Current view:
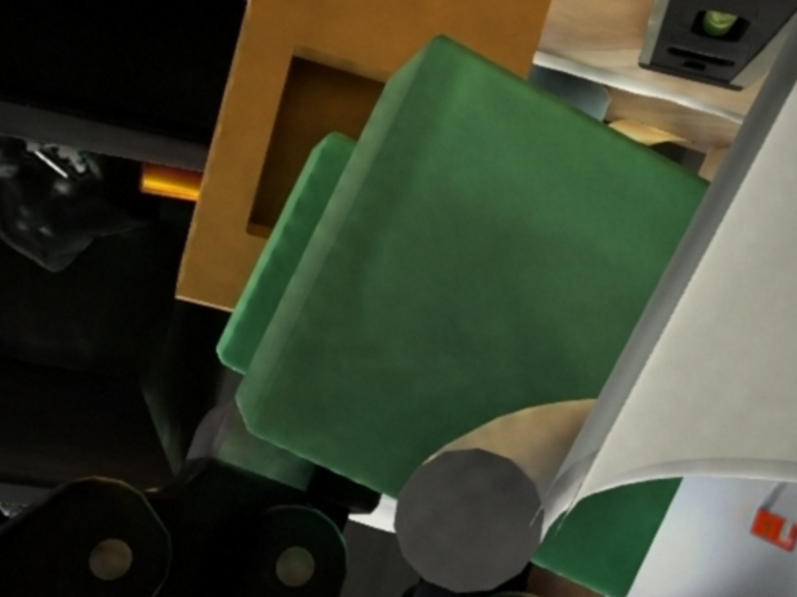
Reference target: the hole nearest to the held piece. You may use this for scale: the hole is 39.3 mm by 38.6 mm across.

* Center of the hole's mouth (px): [363, 166]
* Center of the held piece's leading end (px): [366, 298]
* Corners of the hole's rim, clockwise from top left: [295, 43], [481, 99], [426, 281], [244, 233]
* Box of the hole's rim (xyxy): [244, 43, 481, 281]
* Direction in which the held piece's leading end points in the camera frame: [-0.15, -0.06, 0.99]
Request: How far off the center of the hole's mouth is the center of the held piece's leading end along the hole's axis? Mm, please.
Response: Hard to tell from nearly end-on: probably 31 to 51 mm. A side view would help.
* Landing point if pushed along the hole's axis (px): [333, 261]
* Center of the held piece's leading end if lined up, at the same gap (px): [405, 179]
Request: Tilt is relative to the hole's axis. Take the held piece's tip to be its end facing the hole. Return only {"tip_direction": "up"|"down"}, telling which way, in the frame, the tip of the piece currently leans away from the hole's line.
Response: {"tip_direction": "down"}
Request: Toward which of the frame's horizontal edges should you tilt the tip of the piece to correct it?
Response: Toward the top edge
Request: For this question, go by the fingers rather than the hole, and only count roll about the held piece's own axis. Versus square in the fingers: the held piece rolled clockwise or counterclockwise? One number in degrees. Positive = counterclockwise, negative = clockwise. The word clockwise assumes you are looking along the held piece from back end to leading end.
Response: -1.5
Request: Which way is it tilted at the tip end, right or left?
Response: left
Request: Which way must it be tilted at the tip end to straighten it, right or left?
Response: right
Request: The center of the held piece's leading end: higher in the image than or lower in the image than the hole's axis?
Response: Lower
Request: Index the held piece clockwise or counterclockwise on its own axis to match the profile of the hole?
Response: Counterclockwise
